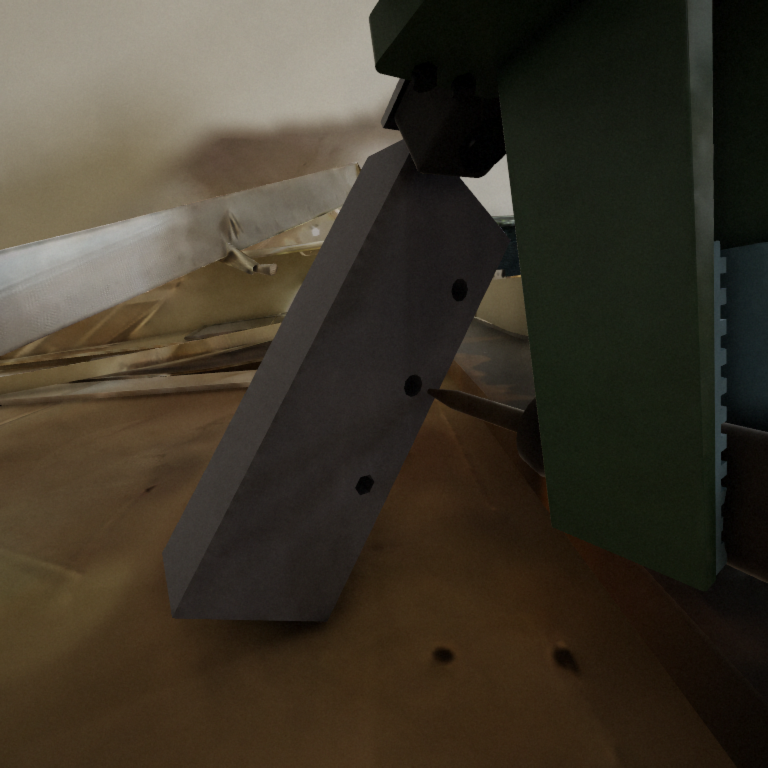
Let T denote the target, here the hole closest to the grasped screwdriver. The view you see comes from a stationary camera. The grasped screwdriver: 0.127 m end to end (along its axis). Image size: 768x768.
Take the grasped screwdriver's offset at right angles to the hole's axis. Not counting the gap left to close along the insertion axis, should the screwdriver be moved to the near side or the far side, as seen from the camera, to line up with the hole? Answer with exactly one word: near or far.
near
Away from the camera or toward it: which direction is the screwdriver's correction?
Toward the camera.
